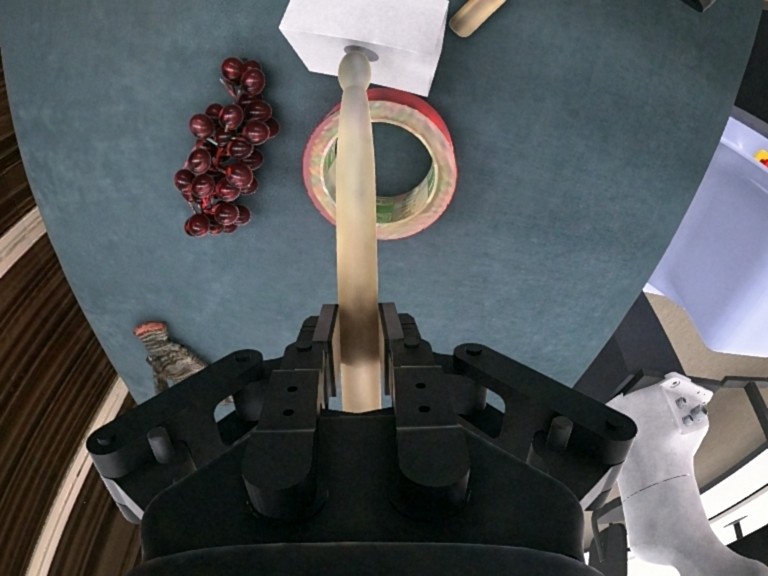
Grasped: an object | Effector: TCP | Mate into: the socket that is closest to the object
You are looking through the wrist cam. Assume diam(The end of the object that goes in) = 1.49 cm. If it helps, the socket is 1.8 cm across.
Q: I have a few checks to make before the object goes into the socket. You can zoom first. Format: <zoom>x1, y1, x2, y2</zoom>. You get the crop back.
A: <zoom>200, 0, 390, 190</zoom>
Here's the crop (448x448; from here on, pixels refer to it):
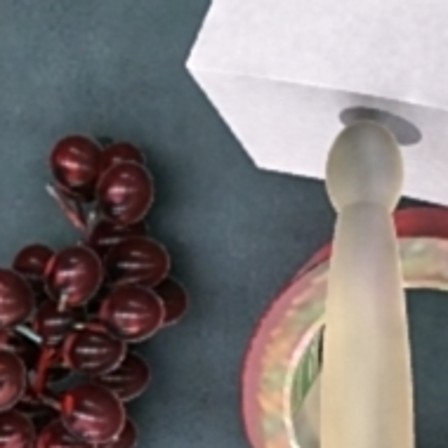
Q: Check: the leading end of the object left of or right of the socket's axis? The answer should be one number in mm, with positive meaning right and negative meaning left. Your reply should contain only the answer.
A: -3
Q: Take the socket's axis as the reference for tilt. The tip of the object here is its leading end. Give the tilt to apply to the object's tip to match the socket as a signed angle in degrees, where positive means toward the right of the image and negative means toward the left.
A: +15.3°
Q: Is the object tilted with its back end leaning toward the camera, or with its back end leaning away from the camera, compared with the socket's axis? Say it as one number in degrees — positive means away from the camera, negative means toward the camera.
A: -12.5
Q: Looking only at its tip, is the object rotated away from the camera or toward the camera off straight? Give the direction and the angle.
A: Away from the camera, 12.5°
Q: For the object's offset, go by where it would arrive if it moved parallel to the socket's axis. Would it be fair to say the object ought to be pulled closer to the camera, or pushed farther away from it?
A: pushed
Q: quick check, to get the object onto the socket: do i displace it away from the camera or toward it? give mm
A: away from the camera, 12 mm
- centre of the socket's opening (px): (380, 126)
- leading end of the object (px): (365, 123)
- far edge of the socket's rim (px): (374, 141)
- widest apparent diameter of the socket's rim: 86 px
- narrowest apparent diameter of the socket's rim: 31 px
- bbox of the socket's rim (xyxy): [338, 106, 422, 145]
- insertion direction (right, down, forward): [0.28, -0.94, -0.18]
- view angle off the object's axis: 56.4°
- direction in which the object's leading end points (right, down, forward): [-0.02, -1.00, -0.03]
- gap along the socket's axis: 5 mm
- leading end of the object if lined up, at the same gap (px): (372, 148)
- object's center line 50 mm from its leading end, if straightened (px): (288, 358)
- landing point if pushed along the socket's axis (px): (373, 101)
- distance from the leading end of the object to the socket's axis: 13 mm
